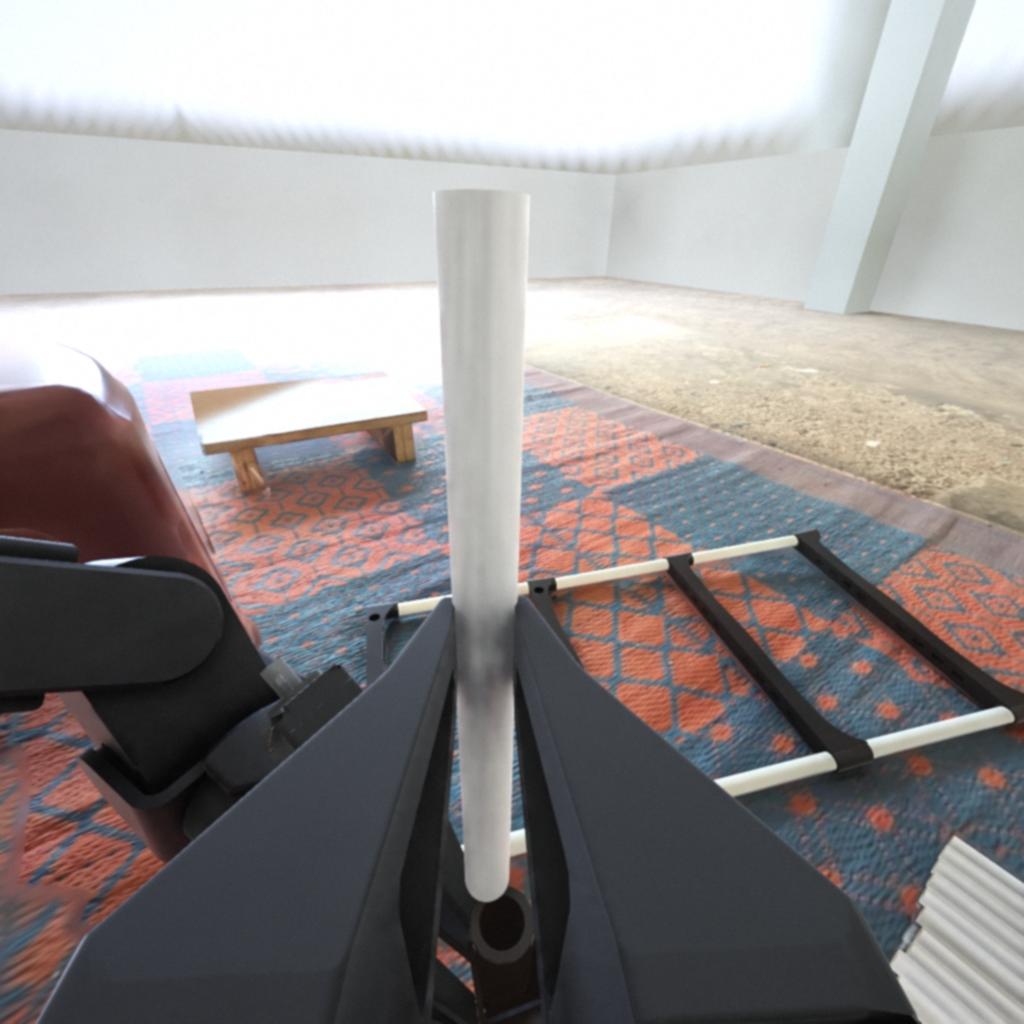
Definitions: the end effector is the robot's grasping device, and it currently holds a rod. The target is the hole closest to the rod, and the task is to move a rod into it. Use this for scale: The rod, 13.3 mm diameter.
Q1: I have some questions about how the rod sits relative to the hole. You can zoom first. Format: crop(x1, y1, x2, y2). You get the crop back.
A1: crop(380, 780, 610, 1010)
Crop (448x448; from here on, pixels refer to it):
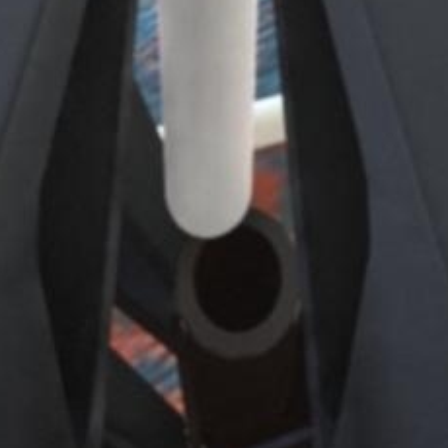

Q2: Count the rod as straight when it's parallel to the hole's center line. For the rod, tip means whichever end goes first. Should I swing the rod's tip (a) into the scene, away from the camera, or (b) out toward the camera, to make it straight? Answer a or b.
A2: a

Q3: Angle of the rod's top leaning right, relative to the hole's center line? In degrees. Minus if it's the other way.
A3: 0

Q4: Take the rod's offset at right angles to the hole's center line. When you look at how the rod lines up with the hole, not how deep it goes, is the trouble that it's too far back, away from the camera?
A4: Yes

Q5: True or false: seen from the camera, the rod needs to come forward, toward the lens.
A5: True
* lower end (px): [208, 187]
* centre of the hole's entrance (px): [237, 276]
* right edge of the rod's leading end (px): [251, 186]
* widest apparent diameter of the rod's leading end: 95 px
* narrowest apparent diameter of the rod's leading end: 84 px
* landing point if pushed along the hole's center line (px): [209, 207]
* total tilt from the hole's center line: 2°
